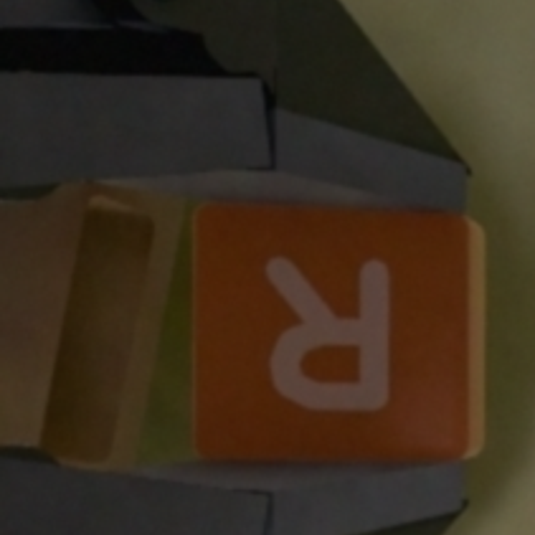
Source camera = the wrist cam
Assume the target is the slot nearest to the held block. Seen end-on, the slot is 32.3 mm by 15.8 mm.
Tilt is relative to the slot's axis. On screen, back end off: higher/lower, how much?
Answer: Higher, 8°
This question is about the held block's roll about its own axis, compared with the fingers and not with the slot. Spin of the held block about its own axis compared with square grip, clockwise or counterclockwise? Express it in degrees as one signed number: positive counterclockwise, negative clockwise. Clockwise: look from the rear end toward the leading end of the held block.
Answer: -1
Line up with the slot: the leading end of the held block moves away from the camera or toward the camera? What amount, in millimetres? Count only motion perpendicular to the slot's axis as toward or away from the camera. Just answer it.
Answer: 0.5 mm away
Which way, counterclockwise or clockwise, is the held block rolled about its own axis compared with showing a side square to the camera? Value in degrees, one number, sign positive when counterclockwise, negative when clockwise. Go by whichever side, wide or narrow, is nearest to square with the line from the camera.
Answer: -2
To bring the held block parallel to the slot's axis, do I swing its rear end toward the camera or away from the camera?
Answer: toward
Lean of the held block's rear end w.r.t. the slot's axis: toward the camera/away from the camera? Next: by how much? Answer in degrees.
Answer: 5° away
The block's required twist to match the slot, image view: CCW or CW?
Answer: CW
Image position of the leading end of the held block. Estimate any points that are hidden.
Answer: (210,333)
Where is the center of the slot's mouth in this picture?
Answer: (99,333)
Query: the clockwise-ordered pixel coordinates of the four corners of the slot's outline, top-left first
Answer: (88,190), (157,217), (108,464), (34,464)
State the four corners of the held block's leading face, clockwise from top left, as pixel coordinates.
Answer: (187,200), (231,215), (231,455), (187,462)
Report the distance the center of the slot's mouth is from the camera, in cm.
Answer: 18.9 cm
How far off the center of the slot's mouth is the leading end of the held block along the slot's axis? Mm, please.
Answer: 12.8 mm
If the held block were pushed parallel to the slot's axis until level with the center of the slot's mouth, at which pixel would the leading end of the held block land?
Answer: (100,316)
